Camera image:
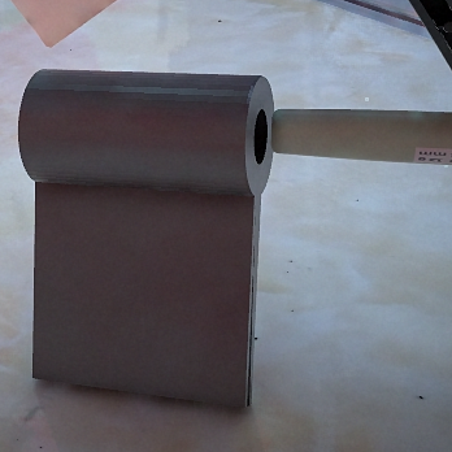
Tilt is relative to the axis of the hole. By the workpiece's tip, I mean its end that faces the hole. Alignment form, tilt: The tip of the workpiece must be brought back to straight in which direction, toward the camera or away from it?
The tip must be brought back 13° away from the camera.
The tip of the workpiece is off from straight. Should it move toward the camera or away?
away
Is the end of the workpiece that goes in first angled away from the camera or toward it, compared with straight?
toward
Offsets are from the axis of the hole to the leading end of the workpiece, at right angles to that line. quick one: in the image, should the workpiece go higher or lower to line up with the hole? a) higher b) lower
b
